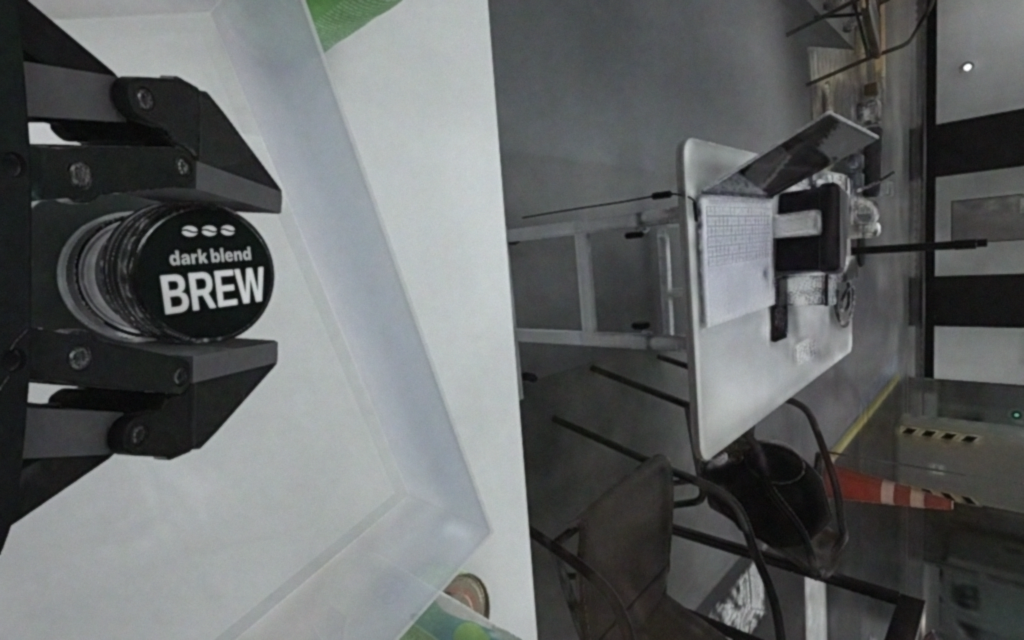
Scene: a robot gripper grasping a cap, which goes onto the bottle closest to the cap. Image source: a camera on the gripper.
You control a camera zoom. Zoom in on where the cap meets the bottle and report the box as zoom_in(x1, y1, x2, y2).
zoom_in(20, 110, 320, 410)
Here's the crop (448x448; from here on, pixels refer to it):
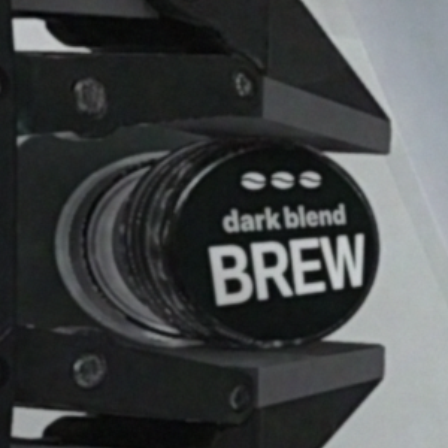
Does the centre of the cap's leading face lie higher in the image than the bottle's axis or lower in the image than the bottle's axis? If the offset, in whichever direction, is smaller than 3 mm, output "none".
none
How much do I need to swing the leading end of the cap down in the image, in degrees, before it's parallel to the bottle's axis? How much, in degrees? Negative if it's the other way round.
3
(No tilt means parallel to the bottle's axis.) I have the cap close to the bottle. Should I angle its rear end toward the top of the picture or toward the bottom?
Top
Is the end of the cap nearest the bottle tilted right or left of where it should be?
left
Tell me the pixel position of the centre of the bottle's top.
(217, 246)
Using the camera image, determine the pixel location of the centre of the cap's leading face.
(238, 243)
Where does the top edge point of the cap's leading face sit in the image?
(239, 140)
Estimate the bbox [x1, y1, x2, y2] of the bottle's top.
[113, 160, 307, 329]
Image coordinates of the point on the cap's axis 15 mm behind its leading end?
(278, 244)
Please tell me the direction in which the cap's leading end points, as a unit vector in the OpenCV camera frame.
[-0.82, -0.07, 0.56]
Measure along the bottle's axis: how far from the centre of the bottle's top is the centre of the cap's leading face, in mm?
Can't tell exactly when looking along the axis: about 7 to 27 mm. A side view would settle it.
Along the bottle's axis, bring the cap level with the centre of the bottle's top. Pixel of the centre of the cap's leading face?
(217, 246)
